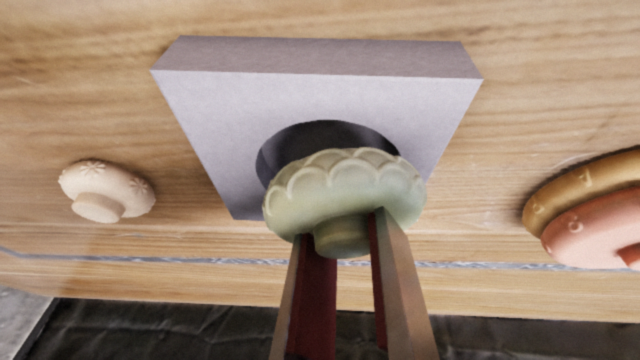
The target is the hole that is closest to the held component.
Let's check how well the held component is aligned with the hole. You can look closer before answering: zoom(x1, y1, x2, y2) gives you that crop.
zoom(170, 10, 520, 360)
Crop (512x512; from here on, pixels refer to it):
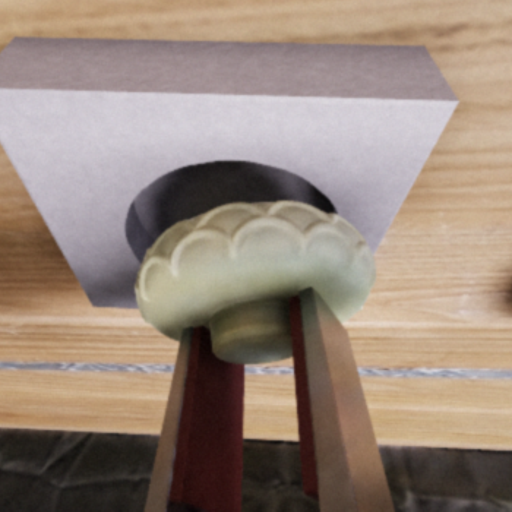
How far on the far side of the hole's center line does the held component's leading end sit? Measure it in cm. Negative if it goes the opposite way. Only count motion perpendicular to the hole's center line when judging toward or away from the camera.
-0.18
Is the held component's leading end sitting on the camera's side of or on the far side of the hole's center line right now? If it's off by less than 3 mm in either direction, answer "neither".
neither
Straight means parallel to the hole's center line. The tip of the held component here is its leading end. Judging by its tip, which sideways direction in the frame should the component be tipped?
Right
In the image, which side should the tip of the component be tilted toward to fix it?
Right
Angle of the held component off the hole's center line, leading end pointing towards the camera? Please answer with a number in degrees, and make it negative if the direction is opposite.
4.3
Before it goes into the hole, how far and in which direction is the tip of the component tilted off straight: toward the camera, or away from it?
4.3° toward the camera
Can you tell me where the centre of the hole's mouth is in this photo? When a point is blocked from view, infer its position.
[231, 244]
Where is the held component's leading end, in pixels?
[250, 264]
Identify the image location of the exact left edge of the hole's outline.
[127, 242]
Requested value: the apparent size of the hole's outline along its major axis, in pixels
217 px
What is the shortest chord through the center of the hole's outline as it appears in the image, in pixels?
138 px
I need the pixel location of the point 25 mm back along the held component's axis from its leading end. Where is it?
[260, 344]
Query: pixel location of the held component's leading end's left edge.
[147, 272]
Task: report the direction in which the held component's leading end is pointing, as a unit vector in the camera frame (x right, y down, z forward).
[-0.06, -0.83, 0.55]
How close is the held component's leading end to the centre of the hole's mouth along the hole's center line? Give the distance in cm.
0.89 cm
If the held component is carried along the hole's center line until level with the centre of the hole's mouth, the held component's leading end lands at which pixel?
[250, 241]
